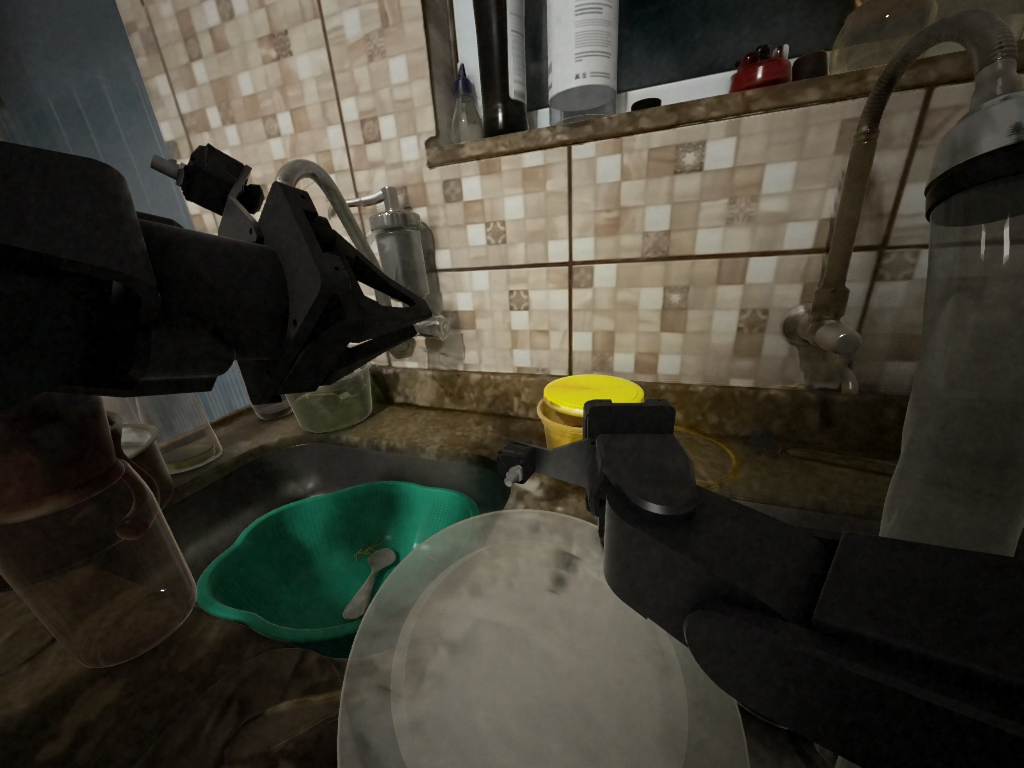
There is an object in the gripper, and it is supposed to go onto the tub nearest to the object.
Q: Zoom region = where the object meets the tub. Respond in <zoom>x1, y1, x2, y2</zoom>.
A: <zoom>470, 310, 660, 500</zoom>
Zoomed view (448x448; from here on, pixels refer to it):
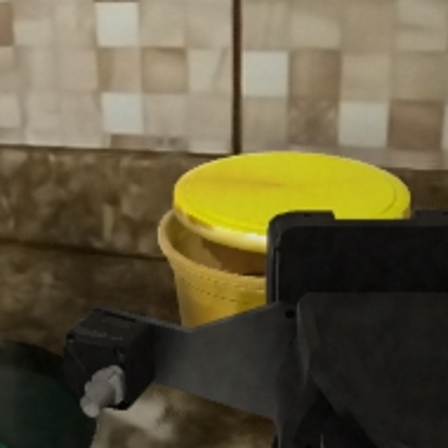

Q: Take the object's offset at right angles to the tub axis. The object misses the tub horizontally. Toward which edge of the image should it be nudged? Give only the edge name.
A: left

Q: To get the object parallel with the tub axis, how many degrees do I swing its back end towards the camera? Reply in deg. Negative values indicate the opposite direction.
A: +1

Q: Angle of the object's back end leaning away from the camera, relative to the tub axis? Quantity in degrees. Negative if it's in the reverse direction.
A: +1

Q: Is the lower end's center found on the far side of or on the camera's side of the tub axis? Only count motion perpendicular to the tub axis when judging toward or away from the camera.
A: Far side
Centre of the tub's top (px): (271, 227)
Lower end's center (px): (288, 205)
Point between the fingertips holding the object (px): (328, 235)
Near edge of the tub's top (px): (269, 282)
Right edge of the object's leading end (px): (409, 208)
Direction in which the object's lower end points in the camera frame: [0.06, 0.94, 0.35]
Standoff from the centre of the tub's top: 0.6 cm
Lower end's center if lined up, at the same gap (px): (271, 215)
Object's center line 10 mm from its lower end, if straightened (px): (288, 187)
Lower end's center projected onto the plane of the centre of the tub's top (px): (288, 216)
